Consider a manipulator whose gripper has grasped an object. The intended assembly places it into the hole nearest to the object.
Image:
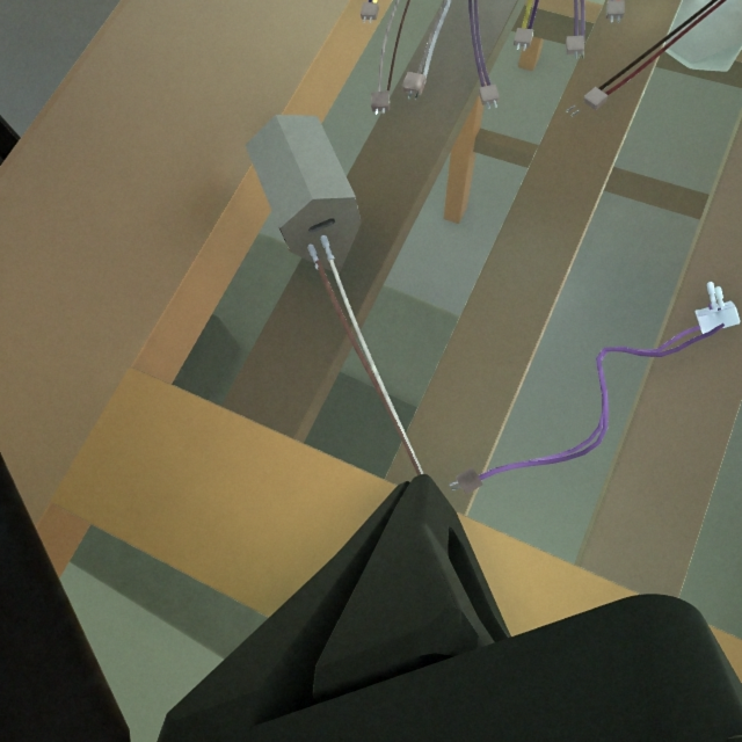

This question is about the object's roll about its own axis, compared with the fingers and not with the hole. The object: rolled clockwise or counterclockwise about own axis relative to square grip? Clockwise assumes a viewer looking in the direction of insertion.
Counterclockwise

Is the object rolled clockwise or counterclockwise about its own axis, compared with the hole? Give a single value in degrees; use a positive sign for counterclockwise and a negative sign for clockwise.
+31

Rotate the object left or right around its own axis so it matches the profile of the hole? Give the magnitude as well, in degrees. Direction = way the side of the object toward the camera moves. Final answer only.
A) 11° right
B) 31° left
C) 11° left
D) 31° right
D

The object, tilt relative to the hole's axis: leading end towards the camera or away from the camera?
Towards

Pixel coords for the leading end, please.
[316, 240]

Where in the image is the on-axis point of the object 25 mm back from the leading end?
[350, 321]

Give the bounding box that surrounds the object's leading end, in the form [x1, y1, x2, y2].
[307, 233, 325, 246]

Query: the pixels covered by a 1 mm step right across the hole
3.7

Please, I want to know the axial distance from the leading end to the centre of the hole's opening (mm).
3.5

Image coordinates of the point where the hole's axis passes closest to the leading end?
[326, 235]

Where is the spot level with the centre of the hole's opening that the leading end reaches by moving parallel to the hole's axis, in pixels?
[311, 229]
